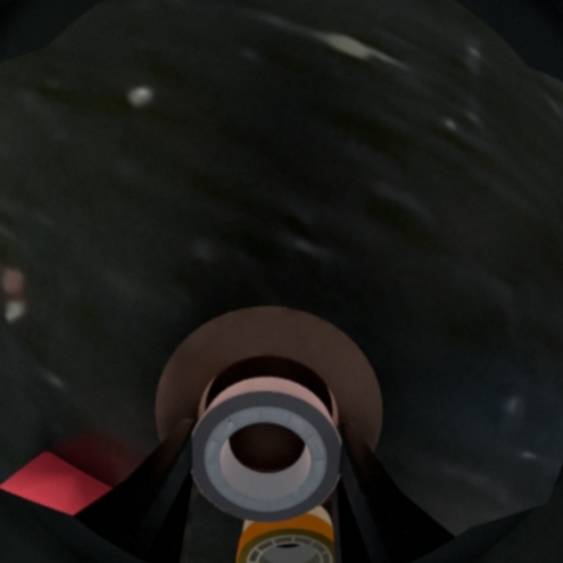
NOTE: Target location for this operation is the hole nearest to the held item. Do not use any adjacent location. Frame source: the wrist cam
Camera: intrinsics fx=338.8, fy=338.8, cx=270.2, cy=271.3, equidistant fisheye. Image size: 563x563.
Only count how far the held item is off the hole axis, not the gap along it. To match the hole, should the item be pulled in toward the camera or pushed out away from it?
Pulled in
